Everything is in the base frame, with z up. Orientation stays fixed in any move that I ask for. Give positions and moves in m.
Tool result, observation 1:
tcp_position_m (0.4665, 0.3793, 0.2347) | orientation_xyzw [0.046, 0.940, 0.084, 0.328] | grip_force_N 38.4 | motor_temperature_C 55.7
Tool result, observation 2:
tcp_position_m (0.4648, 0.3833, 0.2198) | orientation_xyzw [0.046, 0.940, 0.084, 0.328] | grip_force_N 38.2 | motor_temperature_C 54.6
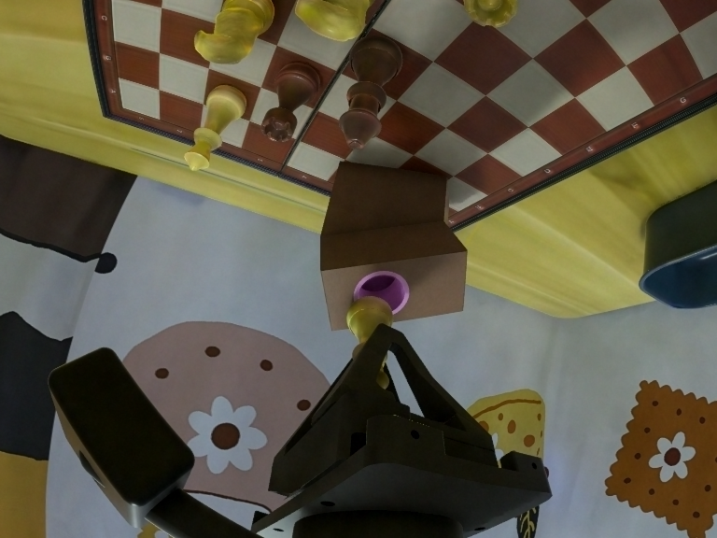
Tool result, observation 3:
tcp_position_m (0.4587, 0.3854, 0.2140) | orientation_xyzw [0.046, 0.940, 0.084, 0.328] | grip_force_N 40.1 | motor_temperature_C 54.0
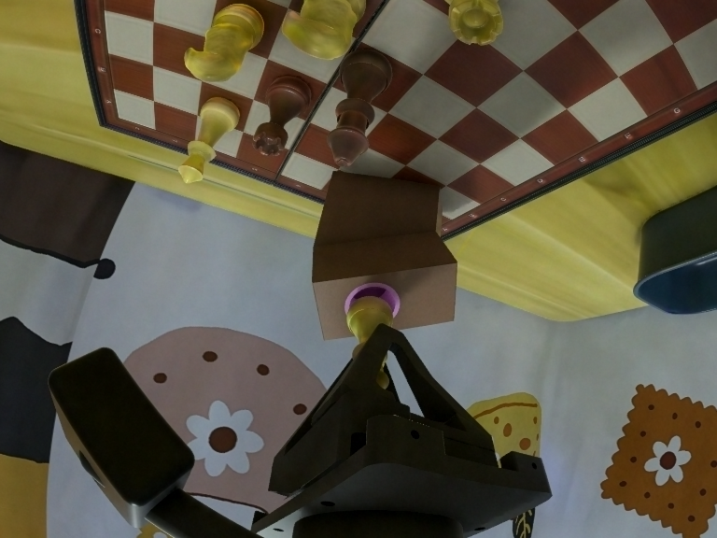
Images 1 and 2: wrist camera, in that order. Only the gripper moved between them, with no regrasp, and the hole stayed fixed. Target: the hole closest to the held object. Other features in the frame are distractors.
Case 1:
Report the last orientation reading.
[0.046, 0.940, 0.084, 0.328]
